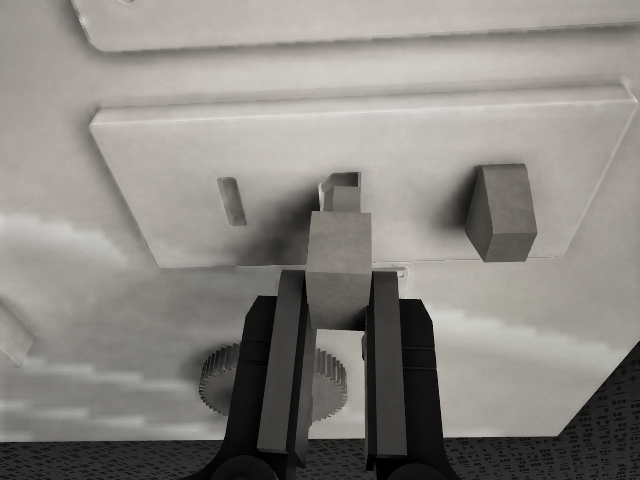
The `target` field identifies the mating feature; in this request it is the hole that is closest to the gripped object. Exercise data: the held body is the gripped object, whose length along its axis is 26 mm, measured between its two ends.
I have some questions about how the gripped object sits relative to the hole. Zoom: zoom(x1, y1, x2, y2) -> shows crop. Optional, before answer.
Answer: zoom(210, 130, 430, 350)
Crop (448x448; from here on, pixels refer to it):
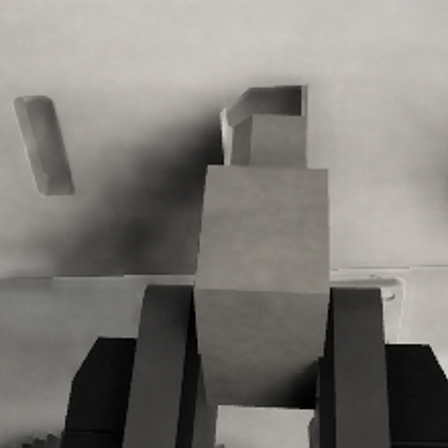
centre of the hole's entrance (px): (264, 147)
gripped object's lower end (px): (269, 166)
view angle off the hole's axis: 42.9 degrees
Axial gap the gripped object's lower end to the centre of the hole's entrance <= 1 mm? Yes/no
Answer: no
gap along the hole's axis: 5.8 mm
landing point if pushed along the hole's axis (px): (268, 133)
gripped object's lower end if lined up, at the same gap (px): (265, 180)
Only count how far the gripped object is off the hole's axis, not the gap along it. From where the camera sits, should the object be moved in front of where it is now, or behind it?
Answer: behind
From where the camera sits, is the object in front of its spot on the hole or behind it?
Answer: in front
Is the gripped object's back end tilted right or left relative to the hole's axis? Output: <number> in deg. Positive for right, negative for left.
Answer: -3.2
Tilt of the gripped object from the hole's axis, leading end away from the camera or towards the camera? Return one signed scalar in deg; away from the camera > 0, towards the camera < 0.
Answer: -1.9
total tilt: 3.7 degrees
